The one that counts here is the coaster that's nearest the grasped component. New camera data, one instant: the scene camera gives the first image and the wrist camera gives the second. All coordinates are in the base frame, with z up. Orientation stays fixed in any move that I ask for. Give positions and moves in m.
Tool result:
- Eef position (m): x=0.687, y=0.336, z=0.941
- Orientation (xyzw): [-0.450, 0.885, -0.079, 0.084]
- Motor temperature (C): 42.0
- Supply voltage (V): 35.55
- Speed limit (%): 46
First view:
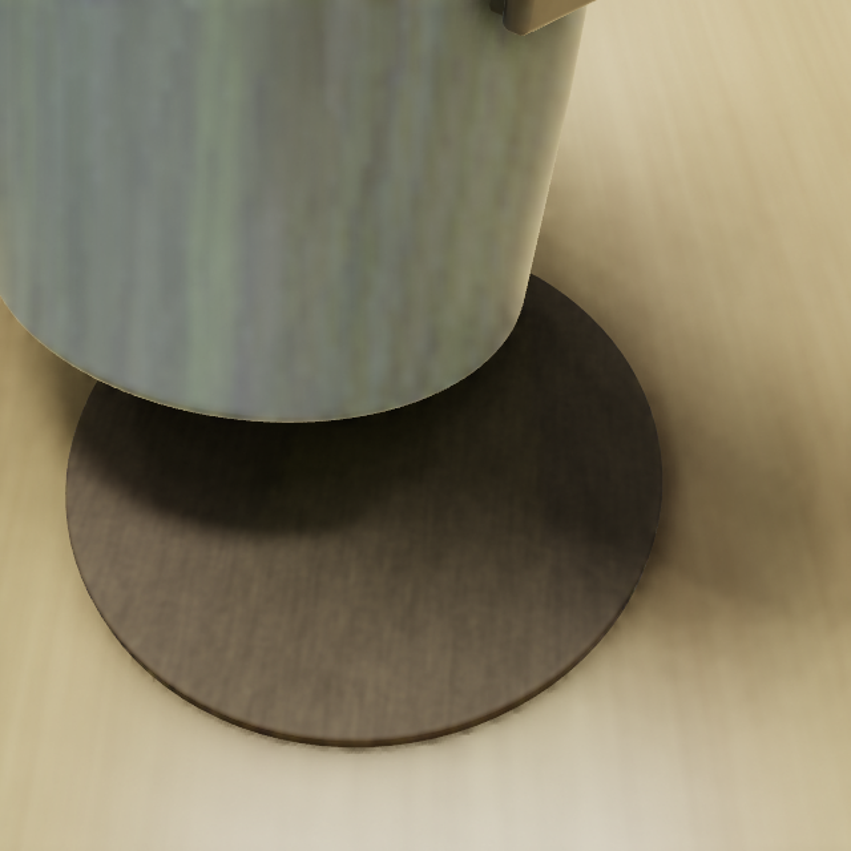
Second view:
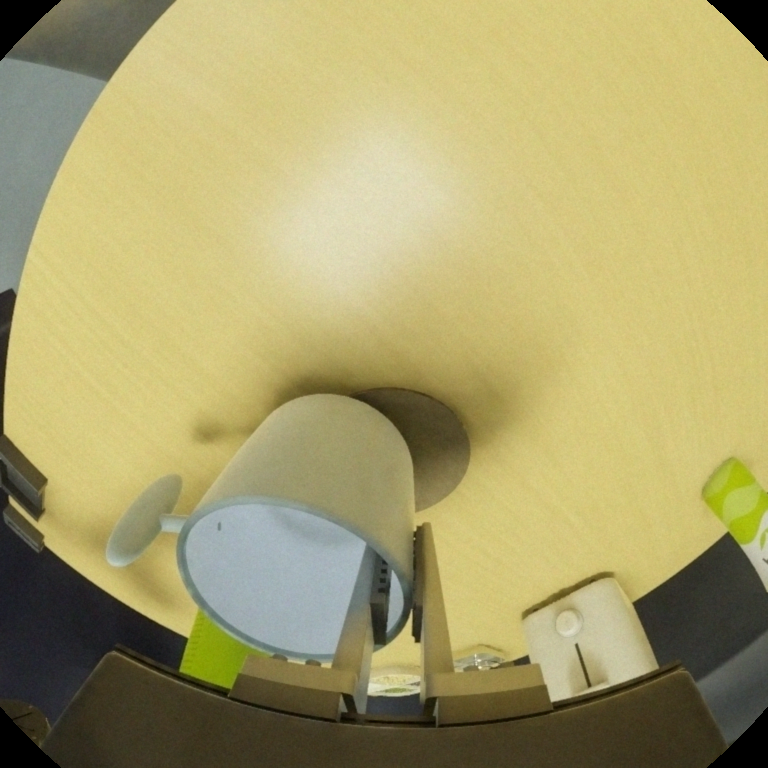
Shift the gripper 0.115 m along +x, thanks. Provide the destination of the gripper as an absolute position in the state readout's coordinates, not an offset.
x=0.802, y=0.336, z=0.941
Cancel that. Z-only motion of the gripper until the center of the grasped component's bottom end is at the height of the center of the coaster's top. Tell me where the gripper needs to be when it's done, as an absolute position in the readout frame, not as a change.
x=0.687, y=0.336, z=0.922
